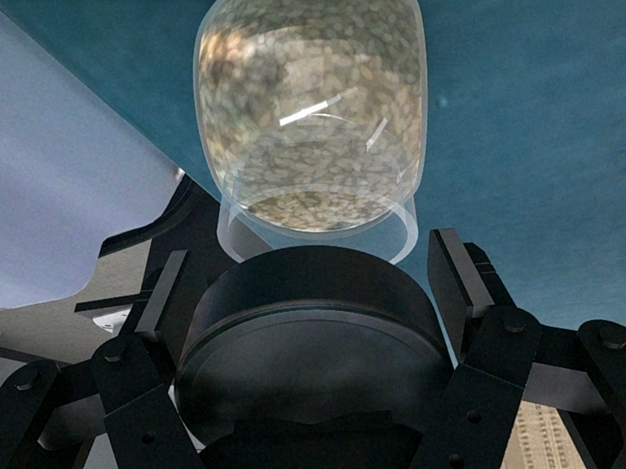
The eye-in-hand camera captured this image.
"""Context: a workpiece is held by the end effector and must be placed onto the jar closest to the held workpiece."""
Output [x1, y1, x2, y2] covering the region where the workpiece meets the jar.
[120, 109, 480, 469]
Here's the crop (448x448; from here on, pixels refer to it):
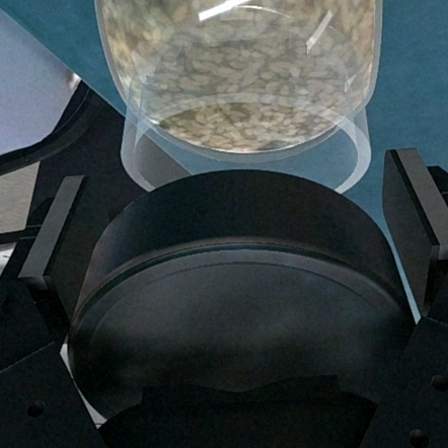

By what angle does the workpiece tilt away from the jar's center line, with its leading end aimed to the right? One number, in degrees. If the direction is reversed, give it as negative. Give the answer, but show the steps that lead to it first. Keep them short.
Leading end at (242, 291)
10 mm back along its center line: (243, 329)
If it were straight, that would be at (242, 340)
The difference has a component of 0.5 px to the right
At about 4.9 px/mm, that's 0.5 / 4.9 = 0.1 mm
Its back end leans asin(0.1 / 10) = 1° that way, so its leading end points to the left
Answer: -1

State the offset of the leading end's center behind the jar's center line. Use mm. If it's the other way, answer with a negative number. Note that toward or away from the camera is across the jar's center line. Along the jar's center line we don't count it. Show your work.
Leading end at (242, 291), jar at (245, 166)
Gap along the axis ≈ 31.3 mm
Pushed straight on, it lands at (243, 164)
Its miss has a component of 1.2 px toward the viewer
Scale that way ≈ 1.93 px/mm
Offset = 1.2 / 1.93 = 0.6 mm
Answer: -0.6

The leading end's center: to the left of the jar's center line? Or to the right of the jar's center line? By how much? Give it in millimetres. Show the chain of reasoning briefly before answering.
Leading end at (242, 291), jar at (245, 166)
Gap along the axis ≈ 31.3 mm
Pushed straight on, it lands at (243, 164)
Its miss has a component of 2.1 px to the left
Scale that way ≈ 4.06 px/mm
Offset = 2.1 / 4.06 = 0.5 mm
Answer: Left, 0.5 mm

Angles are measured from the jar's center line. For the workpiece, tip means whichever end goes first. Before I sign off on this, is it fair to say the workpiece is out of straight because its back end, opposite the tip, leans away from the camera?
No

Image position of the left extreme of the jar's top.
(122, 165)

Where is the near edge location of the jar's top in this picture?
(246, 92)

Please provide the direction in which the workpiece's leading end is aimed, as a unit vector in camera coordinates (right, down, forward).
[0.00, -0.55, 0.84]

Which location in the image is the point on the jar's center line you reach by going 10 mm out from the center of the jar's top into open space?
(245, 203)

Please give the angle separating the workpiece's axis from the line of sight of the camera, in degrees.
48°
